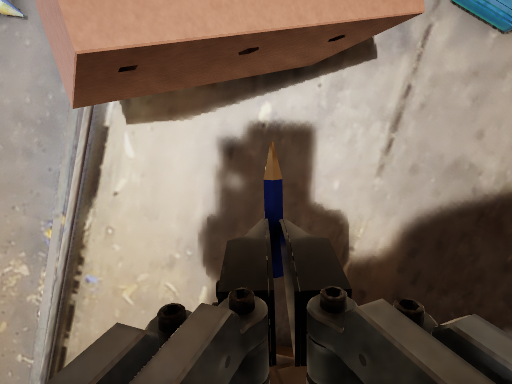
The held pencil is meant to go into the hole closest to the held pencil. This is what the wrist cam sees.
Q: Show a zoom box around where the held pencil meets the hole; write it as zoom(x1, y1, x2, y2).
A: zoom(80, 30, 340, 290)
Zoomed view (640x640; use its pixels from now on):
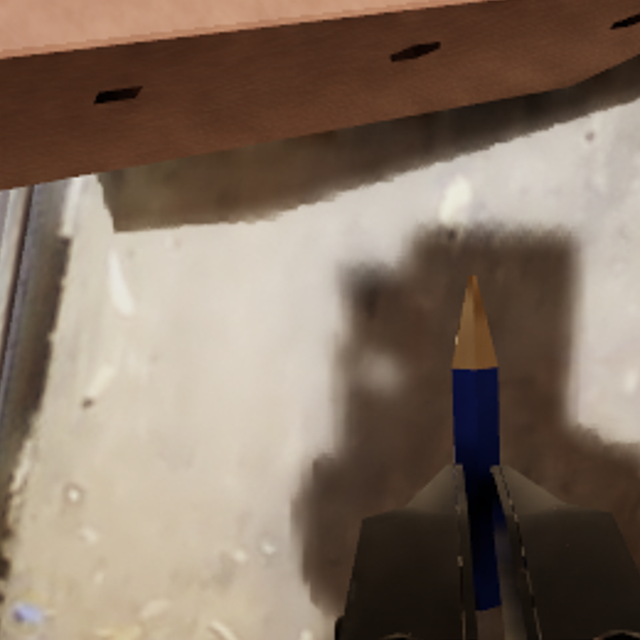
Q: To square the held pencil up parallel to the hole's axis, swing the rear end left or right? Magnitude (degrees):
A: right, 13 degrees
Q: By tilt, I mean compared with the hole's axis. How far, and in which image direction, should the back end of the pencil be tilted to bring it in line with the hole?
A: 13° to the right
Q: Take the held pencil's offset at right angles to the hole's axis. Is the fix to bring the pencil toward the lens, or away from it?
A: Away from the lens, 9.7 mm.
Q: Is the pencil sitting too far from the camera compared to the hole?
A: No
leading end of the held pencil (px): (472, 275)
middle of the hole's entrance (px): (415, 52)
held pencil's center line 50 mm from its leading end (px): (479, 588)
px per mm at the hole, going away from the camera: 1.4
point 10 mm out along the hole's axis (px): (431, 118)
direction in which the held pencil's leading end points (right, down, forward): [-0.03, -0.98, -0.21]
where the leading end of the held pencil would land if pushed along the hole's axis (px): (412, 37)
